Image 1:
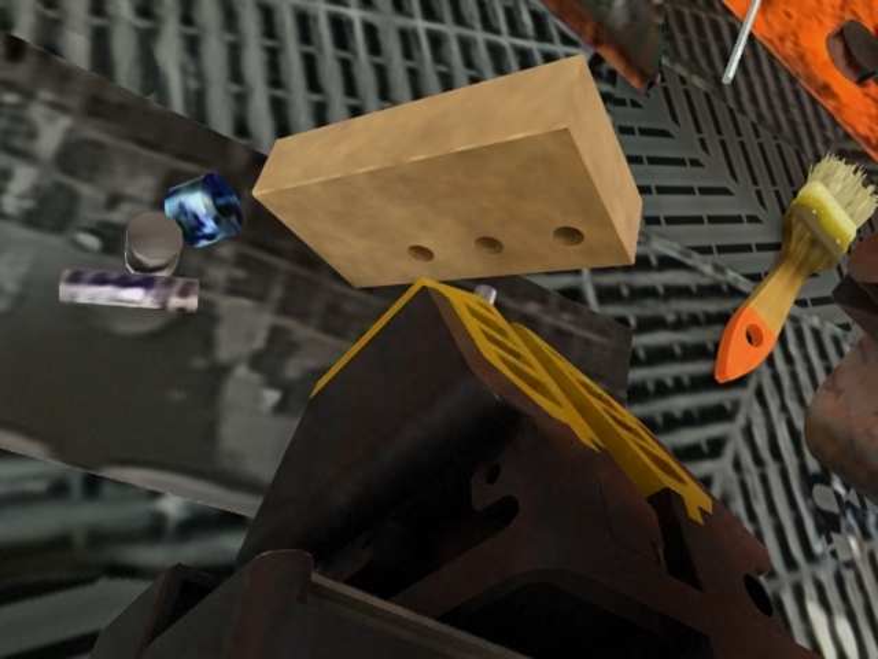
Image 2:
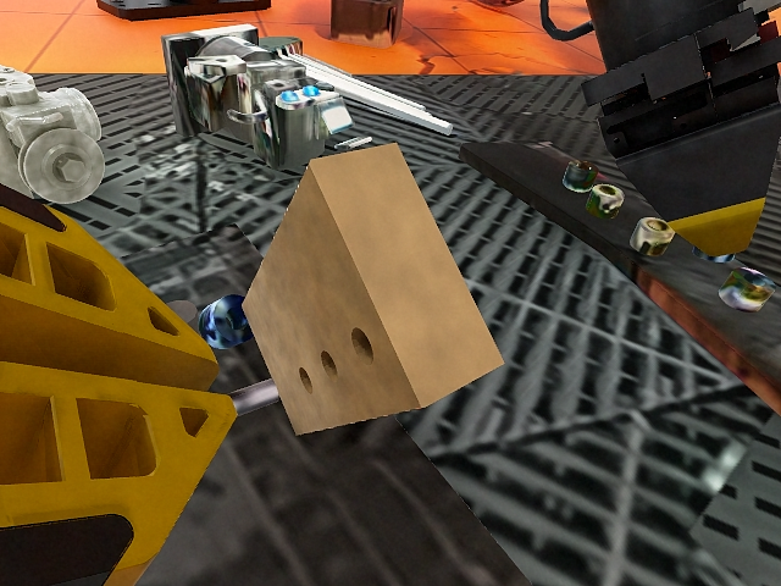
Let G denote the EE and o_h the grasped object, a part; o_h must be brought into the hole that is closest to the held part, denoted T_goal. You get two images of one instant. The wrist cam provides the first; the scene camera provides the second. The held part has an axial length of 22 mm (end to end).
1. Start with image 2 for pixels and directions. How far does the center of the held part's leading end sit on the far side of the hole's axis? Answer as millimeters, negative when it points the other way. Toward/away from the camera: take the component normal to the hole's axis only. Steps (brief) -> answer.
Image 2: leading end at [274, 389], hole at [329, 366]
Image 1: leading end at [485, 290], hole at [488, 245]
Let g be the gap along the axis, d the offset away from image 2's camera, and s the offset downward in image 2
s ≈ -0.1 mm
In image 2 it looks 12.4 mm out along the axis: 0.94 g + 0.33 d = 12.4
In image 1 it looks 2.1 mm across the axis (right is positive): -0.85 d + 0.53 s = 2.1
Solving: g = 14.1 mm, d = -2.5 mm
So: -2.5

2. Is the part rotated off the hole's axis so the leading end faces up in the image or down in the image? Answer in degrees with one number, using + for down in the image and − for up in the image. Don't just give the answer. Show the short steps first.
Leading end at [274, 389]
10 mm back along its center line: [226, 407]
If it were straight, that would be at [228, 410]
The difference has a component of 3.7 px up in the image
At about 5.01 px/mm, that's 3.7 / 5.01 = 0.7 mm
Its back end leans asin(0.7 / 10) = 4° that way, so its leading end points down in the image
So: 4

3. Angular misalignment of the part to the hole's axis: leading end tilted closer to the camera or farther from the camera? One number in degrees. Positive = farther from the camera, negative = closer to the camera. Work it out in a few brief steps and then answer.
Leading end at [274, 389]
10 mm back along its center line: [226, 407]
If it were straight, that would be at [228, 410]
The difference has a component of 0.1 px farther from the camera
At about 0.7 px/mm, that's 0.1 / 0.7 = 0.1 mm
Its back end leans asin(0.1 / 10) = 1° that way, so its leading end points closer to the camera
So: -1
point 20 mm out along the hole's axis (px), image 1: [471, 312]
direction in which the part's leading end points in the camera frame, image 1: [0.29, -0.84, 0.46]
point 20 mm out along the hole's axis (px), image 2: [245, 403]
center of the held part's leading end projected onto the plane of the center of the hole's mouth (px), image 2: [332, 364]
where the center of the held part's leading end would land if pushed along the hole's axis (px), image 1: [497, 244]

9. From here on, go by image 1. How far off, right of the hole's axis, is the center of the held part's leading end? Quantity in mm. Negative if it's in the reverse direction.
2.1

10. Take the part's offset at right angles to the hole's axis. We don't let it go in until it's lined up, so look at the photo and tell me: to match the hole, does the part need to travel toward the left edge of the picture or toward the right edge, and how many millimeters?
Toward the left edge, 2.1 mm
